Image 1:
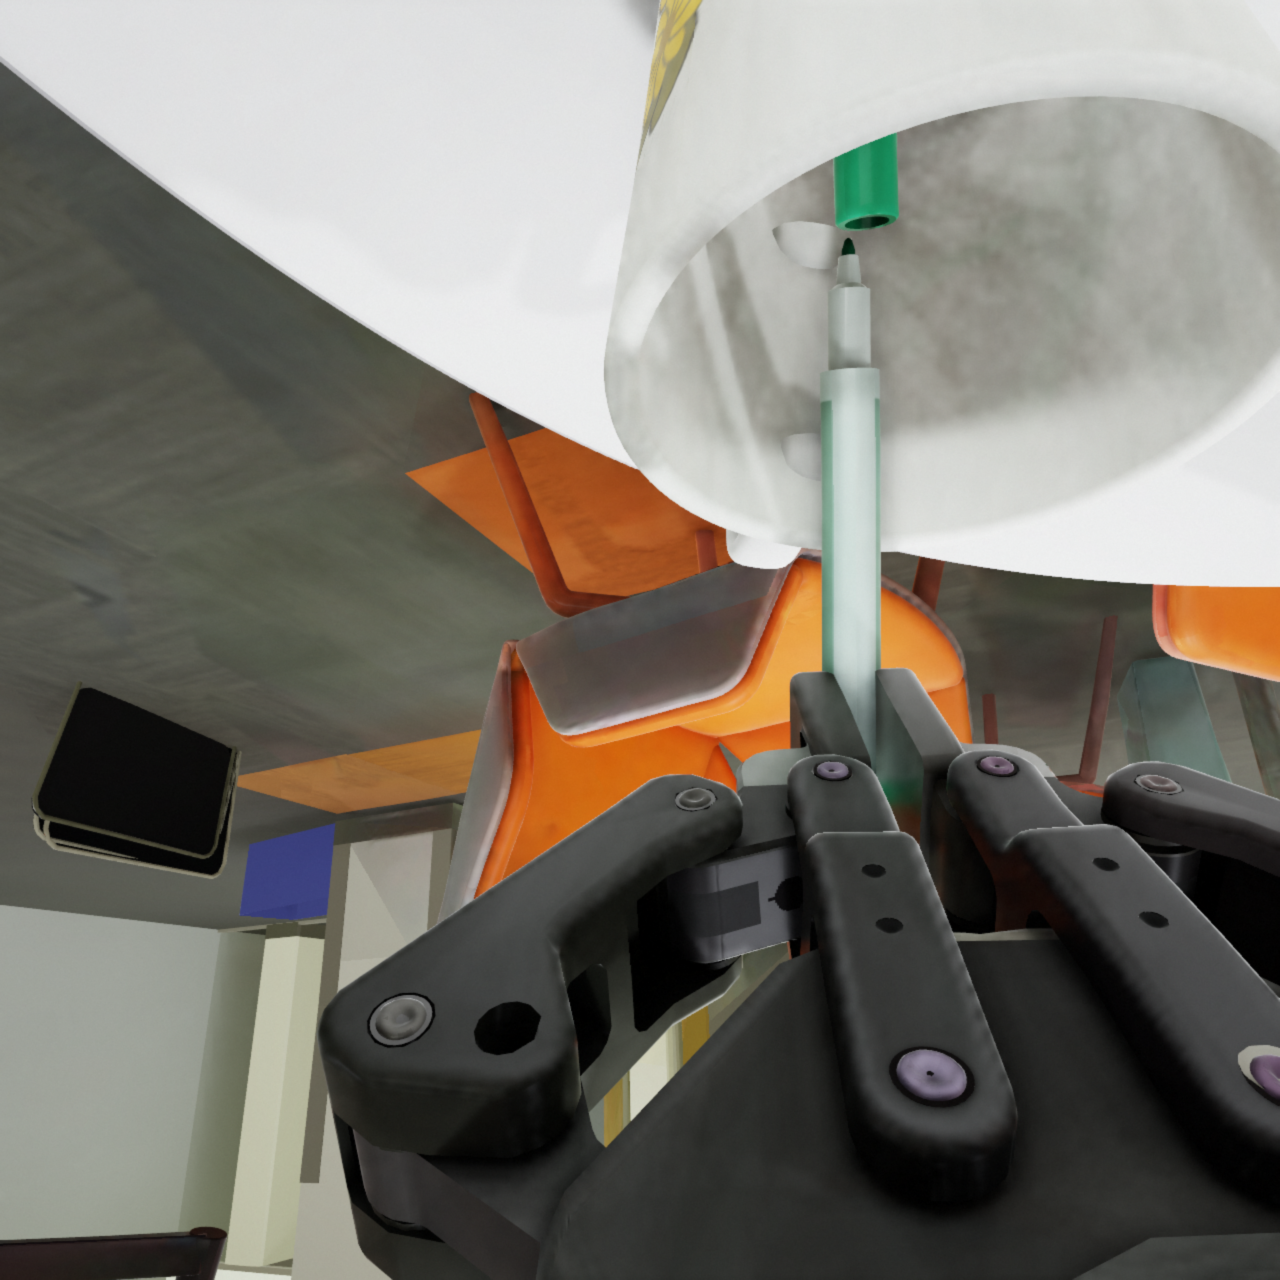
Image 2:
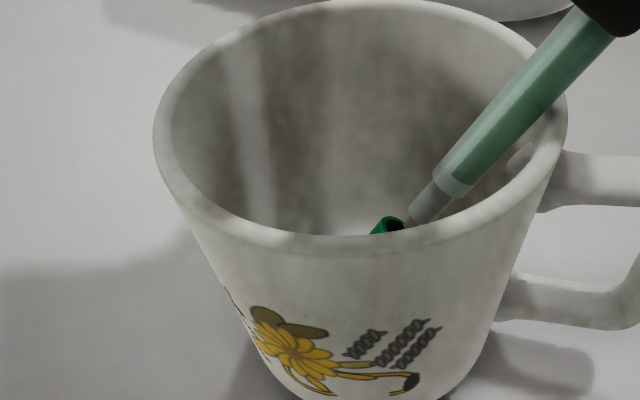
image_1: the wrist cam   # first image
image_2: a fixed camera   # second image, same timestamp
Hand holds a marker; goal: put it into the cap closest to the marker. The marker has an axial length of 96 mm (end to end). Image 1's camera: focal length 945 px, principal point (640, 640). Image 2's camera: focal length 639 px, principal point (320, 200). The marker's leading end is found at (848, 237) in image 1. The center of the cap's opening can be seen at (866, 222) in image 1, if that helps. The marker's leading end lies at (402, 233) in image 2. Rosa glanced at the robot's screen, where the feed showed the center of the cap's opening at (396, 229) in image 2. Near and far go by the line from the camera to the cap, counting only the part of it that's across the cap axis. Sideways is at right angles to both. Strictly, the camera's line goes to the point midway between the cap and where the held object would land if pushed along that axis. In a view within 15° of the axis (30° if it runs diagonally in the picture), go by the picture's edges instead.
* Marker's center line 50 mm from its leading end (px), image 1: (850, 541)
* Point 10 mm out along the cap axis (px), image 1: (868, 286)
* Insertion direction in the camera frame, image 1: [-0.07, -0.99, -0.16]
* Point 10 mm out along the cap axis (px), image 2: (417, 206)
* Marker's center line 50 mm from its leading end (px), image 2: (526, 98)
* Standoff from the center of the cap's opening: 2.1 mm
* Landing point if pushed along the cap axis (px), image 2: (398, 238)
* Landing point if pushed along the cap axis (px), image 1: (847, 224)
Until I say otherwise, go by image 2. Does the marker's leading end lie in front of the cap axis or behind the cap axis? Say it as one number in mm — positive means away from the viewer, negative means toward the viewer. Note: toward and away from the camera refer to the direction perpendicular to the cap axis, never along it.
-2.5
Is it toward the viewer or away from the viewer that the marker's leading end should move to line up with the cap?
Away
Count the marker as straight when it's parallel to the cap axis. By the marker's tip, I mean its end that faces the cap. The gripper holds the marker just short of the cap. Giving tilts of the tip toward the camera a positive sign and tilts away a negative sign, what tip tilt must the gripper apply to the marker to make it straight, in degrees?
+1.6°
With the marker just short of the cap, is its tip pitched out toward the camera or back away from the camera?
Back away from the camera
